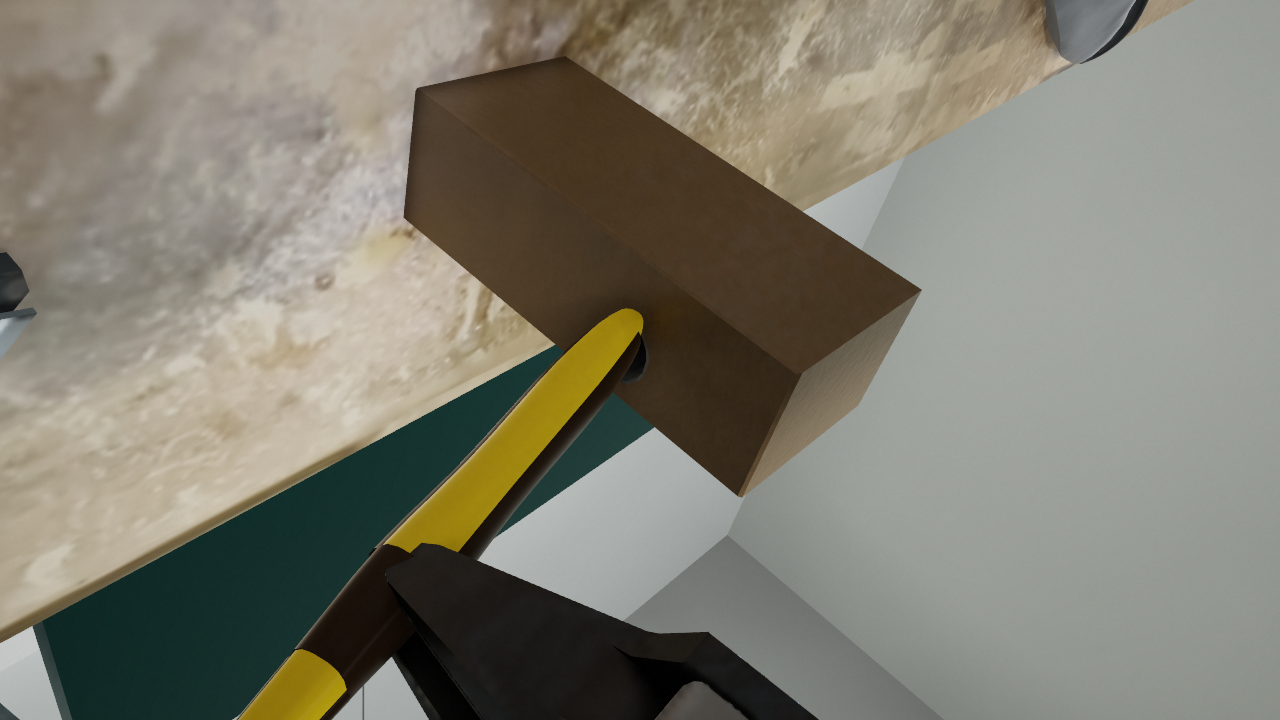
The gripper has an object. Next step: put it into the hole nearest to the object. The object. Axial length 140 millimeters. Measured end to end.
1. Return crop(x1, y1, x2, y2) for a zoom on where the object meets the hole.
crop(380, 130, 770, 520)
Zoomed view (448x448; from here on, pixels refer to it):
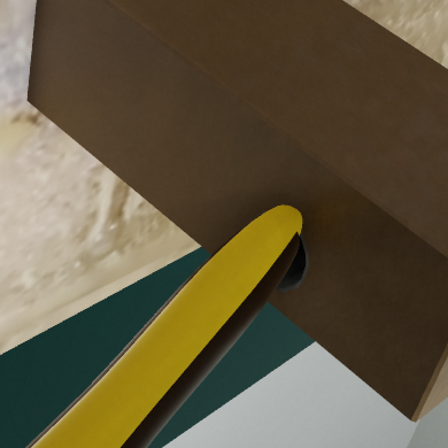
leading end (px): [292, 218]
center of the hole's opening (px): [277, 251]
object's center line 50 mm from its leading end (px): [107, 428]
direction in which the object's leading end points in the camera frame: [0.42, -0.51, 0.75]
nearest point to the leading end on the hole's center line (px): [268, 256]
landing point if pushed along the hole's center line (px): [301, 214]
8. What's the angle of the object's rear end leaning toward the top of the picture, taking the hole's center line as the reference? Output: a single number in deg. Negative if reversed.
-14
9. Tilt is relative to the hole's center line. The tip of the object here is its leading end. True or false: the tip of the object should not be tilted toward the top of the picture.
True
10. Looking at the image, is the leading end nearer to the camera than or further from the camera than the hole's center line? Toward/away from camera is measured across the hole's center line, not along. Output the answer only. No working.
nearer
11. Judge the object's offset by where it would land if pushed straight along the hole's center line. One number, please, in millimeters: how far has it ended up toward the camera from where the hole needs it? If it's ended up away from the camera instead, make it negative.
+8.8 mm
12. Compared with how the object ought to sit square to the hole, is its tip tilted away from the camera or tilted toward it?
Away from the camera
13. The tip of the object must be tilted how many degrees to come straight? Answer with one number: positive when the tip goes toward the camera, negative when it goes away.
+10°
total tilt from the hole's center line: 17°
